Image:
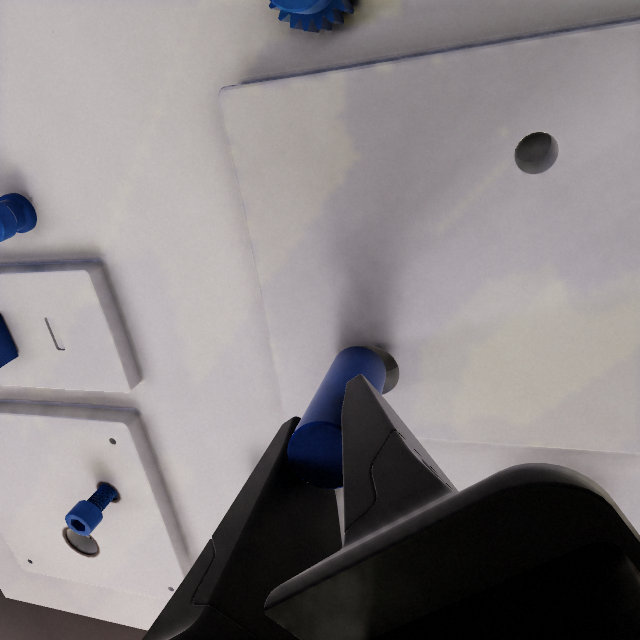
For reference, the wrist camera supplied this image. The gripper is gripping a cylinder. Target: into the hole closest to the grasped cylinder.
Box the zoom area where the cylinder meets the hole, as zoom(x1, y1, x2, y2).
zoom(150, 260, 460, 570)
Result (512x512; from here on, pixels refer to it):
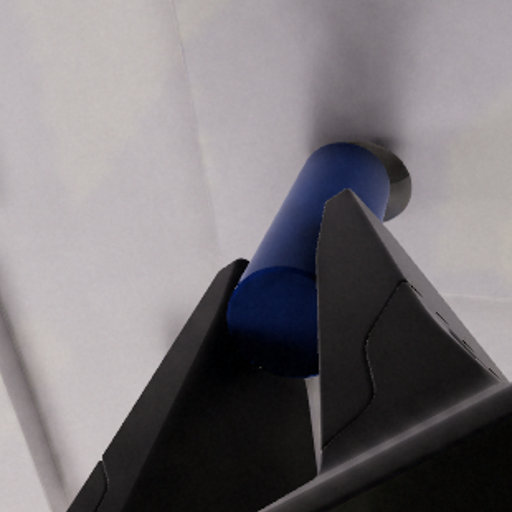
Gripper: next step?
Tilt the cylinder's tail end 13° away from the viewer, pivoting on its leading end. Move the cylinder 3 mm to the right. Then guide it straight in.
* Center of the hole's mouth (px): (363, 184)
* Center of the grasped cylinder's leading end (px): (345, 183)
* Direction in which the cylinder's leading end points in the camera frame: [0.22, -0.26, 0.94]
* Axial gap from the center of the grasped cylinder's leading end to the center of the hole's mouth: 2 mm
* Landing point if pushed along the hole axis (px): (348, 175)
